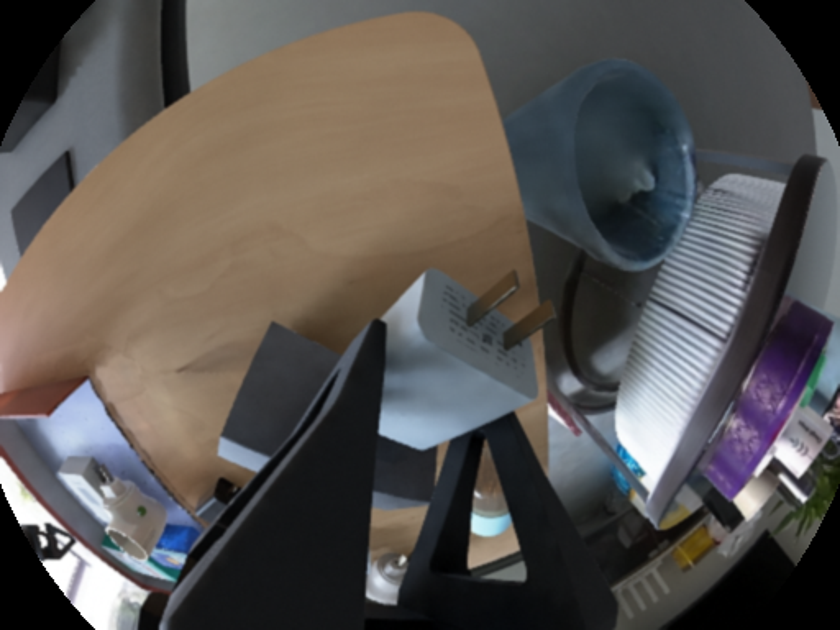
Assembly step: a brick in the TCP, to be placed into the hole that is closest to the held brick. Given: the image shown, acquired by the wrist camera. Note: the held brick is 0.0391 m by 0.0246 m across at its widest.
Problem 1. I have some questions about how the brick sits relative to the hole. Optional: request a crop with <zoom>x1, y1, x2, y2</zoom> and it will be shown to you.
<zoom>250, 210, 670, 630</zoom>
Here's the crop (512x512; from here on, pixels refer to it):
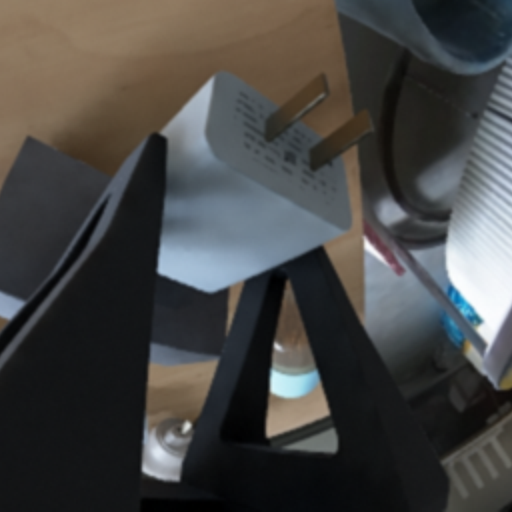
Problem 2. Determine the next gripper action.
Roll the brick 3 deg counterclockwise, as seen from its rear end. Shift the brick 2.2 mm toward the bottom of the picture. Then push it straight in.
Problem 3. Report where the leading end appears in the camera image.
(167, 236)
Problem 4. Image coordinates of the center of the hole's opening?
(142, 260)
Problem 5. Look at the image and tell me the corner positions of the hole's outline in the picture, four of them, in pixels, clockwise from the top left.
(95, 203), (198, 246), (191, 314), (74, 275)
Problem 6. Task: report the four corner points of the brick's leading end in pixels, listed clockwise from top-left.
(117, 171), (225, 226), (217, 297), (92, 245)
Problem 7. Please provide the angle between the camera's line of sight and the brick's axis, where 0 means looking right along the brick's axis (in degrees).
37
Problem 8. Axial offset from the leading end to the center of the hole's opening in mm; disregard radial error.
17.5 mm
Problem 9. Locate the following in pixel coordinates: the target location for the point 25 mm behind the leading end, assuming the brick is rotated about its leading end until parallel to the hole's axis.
(220, 200)
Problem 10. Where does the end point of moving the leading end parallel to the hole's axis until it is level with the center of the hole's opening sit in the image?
(139, 254)
